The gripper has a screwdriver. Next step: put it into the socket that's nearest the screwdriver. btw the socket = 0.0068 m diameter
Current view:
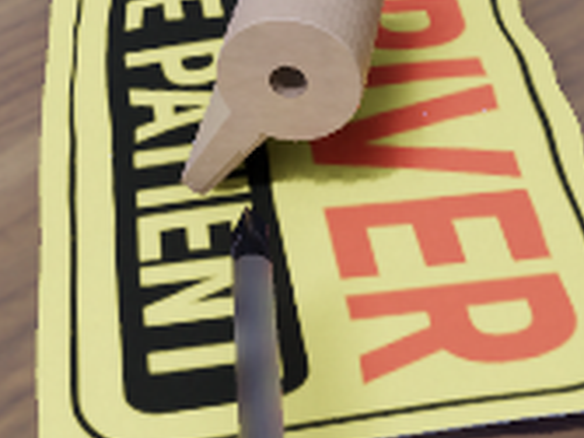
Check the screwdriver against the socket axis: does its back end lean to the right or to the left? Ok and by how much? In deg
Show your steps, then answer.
Leading end at (248, 209)
30 mm back along its center line: (255, 346)
If it were straight, that would be at (207, 347)
The difference has a component of 46.2 px to the right
At about 7.17 px/mm, that's 46.2 / 7.17 = 6.4 mm
Its back end leans asin(6.4 / 30) = 12° that way, so its leading end points to the left
Answer: 12° right
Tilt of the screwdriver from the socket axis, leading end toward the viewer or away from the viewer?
Away
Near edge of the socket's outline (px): (292, 66)
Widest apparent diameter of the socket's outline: 39 px
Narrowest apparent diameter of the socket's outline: 31 px
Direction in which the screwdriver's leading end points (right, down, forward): [0.02, -0.61, 0.79]
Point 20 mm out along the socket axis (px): (267, 152)
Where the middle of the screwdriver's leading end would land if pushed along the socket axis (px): (286, 81)
